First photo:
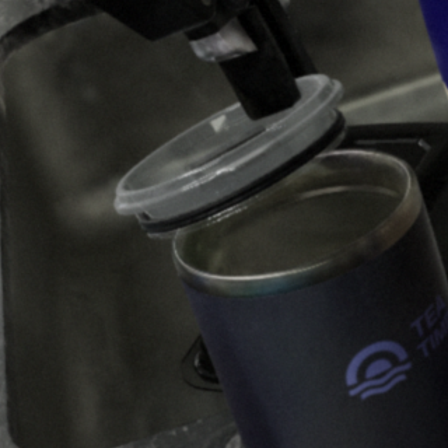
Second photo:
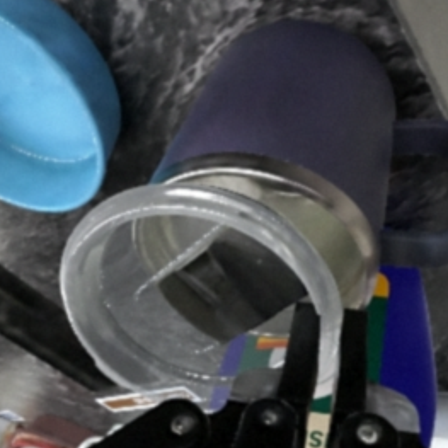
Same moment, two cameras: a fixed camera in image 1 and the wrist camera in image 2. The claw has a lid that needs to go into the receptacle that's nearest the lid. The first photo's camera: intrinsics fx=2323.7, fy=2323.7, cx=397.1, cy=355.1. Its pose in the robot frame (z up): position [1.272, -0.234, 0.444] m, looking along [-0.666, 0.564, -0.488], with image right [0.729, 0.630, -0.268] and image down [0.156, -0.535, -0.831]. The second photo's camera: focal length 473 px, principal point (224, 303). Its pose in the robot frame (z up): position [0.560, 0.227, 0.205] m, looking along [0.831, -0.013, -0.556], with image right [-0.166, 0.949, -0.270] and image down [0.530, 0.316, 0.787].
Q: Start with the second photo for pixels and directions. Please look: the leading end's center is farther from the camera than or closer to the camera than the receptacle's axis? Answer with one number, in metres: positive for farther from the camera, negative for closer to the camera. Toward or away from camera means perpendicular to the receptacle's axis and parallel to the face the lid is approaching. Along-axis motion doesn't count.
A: -0.0043
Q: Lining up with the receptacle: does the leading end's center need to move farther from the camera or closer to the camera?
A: Farther
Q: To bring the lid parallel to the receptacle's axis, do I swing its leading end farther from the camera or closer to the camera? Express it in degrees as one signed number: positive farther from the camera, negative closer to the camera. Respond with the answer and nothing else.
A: -15.8
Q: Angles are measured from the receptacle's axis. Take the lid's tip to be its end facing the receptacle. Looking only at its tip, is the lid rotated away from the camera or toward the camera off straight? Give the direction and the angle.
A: Away from the camera, 15.8°
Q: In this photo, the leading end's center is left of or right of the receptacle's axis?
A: Left
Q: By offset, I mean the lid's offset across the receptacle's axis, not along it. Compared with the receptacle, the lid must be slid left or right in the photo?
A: Right
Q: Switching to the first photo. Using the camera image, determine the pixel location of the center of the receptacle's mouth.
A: (292, 210)
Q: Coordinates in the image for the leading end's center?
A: (248, 181)
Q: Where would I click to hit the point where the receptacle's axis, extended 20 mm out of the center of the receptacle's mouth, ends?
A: (275, 161)
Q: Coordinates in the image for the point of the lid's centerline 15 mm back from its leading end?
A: (227, 143)
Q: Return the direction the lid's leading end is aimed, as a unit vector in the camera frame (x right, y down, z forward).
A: [0.46, 0.84, 0.29]
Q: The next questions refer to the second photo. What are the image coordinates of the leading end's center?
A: (206, 291)
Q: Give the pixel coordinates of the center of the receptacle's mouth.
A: (247, 270)
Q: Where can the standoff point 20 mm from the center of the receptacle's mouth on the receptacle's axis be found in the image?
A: (233, 314)
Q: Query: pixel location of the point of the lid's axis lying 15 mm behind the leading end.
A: (195, 320)
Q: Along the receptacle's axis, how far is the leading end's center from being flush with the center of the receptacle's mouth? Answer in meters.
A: 0.0175 m
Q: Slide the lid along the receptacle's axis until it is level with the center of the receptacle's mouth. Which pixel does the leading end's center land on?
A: (221, 253)
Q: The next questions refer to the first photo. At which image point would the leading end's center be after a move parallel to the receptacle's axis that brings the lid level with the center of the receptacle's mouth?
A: (263, 224)
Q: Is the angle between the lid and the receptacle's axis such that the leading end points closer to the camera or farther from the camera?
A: Closer
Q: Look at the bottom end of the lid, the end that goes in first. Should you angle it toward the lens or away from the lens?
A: away
